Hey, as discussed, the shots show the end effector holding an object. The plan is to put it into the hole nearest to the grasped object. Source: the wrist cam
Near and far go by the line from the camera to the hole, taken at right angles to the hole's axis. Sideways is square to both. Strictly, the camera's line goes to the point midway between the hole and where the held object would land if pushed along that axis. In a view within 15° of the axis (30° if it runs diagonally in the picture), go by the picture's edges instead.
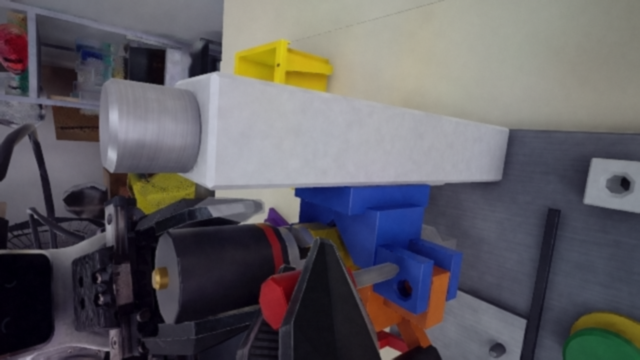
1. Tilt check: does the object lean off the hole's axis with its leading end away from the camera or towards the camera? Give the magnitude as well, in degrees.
Away, 3°
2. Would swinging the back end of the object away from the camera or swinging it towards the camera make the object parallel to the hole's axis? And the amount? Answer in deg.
Away, 3°
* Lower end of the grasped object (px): (396, 268)
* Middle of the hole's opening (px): (402, 289)
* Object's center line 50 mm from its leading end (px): (305, 294)
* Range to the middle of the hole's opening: 15.3 cm
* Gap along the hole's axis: 1.1 mm
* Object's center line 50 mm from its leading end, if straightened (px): (300, 294)
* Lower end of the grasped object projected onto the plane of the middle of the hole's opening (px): (398, 267)
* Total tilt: 3°
